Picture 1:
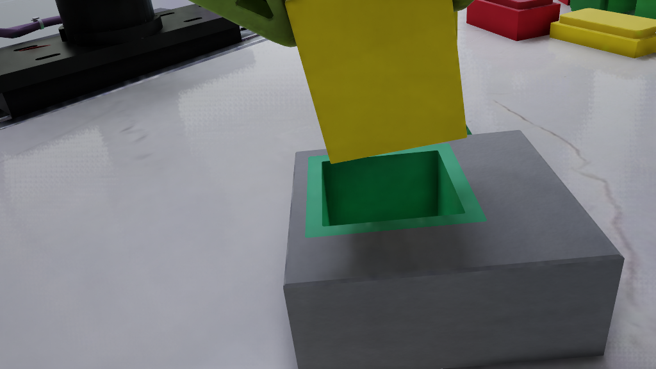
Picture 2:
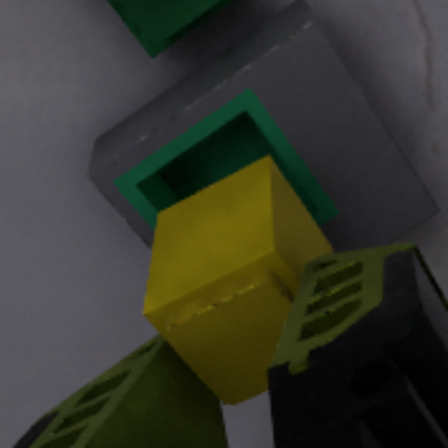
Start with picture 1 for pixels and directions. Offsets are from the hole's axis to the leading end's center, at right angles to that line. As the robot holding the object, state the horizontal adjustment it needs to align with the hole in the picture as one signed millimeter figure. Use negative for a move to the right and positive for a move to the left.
+2.6 mm

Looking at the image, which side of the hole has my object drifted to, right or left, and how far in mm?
Right, 2.6 mm

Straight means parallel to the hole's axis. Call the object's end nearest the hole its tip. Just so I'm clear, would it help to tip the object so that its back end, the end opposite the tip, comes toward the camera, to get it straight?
No

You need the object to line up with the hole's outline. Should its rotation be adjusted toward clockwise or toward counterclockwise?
It should be adjusted toward counterclockwise.

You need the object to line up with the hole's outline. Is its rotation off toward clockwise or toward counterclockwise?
It's off toward clockwise.

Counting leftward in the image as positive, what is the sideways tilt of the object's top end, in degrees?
8°

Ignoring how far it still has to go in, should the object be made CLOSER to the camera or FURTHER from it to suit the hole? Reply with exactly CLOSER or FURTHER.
FURTHER

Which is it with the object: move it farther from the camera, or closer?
Move it farther from the camera, 1.9 mm.
